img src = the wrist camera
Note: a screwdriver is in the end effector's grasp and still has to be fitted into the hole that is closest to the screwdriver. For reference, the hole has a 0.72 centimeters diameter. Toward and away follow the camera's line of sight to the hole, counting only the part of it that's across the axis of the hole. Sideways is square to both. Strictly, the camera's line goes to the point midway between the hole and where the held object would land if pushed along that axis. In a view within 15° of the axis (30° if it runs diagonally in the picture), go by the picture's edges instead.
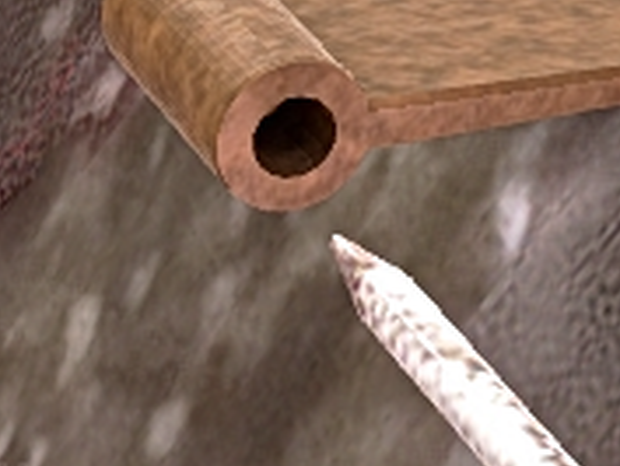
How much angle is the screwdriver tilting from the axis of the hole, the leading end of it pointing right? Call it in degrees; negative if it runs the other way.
+1

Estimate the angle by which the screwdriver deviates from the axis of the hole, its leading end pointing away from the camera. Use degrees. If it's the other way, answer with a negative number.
-1

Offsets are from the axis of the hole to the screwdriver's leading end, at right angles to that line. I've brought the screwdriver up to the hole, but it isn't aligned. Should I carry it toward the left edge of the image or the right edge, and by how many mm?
The right edge, 3.1 mm

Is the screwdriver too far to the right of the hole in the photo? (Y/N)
N

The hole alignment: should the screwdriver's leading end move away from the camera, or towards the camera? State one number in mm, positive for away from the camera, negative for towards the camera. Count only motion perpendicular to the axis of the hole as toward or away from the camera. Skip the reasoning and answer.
-1.5

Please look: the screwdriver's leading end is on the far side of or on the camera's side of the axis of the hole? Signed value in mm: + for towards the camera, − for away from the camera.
-1.5
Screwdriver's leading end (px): (337, 242)
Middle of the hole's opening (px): (294, 137)
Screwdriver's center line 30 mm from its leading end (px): (508, 442)
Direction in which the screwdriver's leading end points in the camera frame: [-0.51, -0.52, 0.69]
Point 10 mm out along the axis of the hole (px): (344, 192)
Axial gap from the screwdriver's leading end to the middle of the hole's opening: 12.3 mm
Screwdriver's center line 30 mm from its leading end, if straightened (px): (509, 436)
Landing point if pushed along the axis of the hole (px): (276, 173)
